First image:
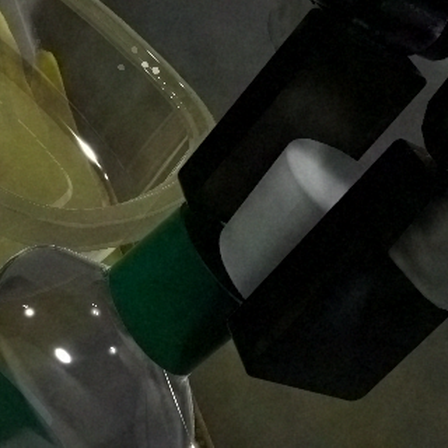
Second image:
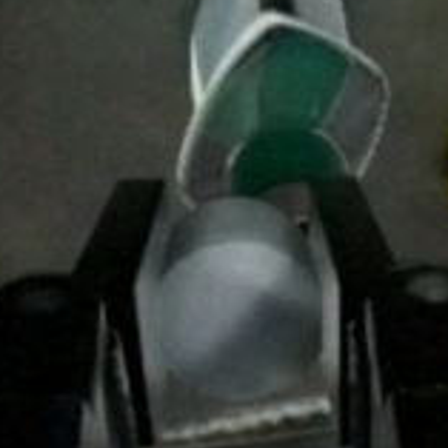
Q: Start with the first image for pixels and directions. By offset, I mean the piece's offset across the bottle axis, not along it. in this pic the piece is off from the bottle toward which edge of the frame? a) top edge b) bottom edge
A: b
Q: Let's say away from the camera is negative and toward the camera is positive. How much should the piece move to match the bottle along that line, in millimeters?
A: -4.5 mm
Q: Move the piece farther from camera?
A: Yes
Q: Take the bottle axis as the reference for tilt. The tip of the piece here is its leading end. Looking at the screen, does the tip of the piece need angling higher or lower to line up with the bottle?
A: Higher
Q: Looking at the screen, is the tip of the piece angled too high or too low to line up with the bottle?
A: Too low
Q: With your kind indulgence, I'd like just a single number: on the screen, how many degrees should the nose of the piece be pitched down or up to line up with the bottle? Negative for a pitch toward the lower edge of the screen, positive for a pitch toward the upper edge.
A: +9°
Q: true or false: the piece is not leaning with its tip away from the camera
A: false
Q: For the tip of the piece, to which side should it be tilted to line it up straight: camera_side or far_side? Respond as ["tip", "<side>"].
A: ["tip", "camera_side"]
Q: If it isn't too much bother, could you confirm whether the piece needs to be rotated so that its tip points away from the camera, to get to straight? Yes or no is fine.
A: No
